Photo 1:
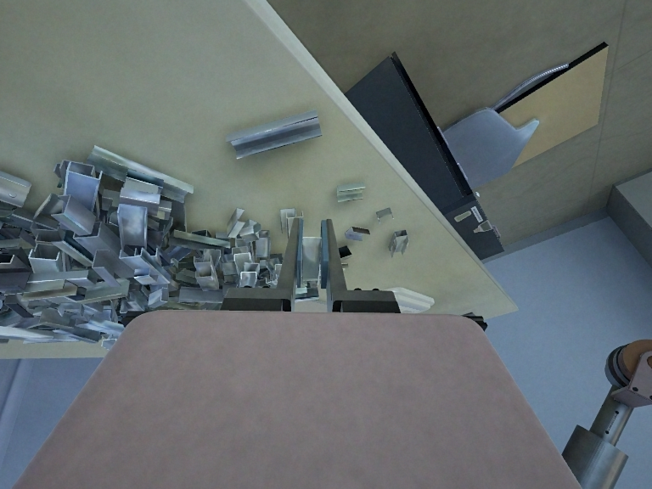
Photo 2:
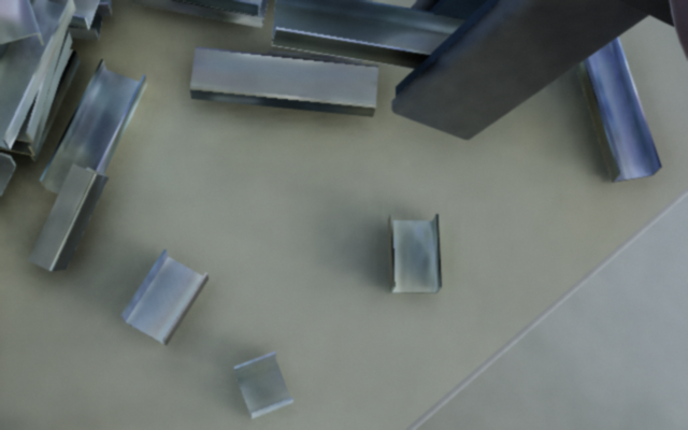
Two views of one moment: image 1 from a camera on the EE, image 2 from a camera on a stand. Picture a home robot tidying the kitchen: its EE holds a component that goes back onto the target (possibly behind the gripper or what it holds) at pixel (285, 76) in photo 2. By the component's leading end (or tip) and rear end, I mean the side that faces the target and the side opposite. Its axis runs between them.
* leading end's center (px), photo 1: (311,259)
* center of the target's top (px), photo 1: (295,235)
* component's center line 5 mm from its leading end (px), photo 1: (311,265)
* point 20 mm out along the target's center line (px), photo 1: (298,256)
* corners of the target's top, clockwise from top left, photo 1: (286,218), (303,216), (302,248), (288,250)
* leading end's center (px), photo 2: (382,43)
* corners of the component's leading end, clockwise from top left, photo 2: (274,3), (485,39), (487,82), (271,47)
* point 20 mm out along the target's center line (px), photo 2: (288,38)
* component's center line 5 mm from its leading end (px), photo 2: (387,29)
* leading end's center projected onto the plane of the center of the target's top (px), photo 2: (365,108)
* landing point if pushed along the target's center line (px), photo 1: (304,219)

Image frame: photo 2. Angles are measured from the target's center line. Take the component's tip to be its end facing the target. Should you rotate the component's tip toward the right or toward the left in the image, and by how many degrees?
Toward the right, 6°

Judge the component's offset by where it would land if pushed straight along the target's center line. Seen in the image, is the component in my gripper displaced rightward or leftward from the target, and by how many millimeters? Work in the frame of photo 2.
Rightward, 22 mm

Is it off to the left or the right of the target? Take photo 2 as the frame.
right

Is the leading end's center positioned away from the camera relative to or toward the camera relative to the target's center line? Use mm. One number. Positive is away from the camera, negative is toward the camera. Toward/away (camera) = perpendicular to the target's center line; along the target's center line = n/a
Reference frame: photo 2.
-5

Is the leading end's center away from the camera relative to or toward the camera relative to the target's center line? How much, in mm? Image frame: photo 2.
toward, 5 mm

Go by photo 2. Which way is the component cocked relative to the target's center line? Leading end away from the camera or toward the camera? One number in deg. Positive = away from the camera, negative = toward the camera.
-11

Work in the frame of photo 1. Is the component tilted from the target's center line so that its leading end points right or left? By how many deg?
right, 9°

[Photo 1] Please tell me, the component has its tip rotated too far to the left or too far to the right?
Too far to the right.
